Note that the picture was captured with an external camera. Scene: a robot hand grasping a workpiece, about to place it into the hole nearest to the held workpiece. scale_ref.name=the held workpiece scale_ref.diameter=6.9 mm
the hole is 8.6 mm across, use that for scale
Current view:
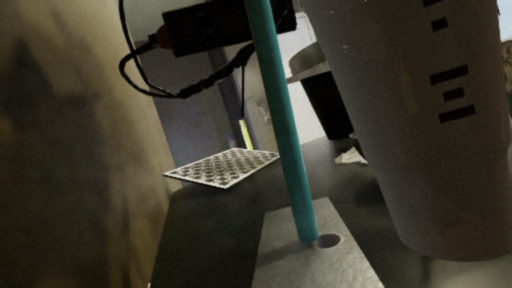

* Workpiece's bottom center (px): [308, 238]
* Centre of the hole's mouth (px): [326, 240]
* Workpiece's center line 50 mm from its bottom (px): [275, 87]
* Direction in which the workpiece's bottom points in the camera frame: [0.23, 0.96, 0.14]
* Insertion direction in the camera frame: [0.30, 0.95, 0.06]
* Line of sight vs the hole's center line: 61 degrees
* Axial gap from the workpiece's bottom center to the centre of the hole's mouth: 1.3 mm
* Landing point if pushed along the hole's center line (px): [309, 241]

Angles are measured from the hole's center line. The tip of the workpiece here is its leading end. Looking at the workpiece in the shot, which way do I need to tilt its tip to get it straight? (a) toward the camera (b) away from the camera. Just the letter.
a

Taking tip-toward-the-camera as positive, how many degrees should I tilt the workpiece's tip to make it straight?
4 degrees

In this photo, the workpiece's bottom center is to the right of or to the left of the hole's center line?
Left

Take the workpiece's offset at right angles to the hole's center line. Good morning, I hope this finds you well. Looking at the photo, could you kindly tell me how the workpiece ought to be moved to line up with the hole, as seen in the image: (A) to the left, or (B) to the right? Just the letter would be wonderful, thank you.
B

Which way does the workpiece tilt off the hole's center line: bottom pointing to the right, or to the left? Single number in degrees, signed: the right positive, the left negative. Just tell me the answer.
-5

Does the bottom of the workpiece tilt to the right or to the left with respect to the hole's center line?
Left
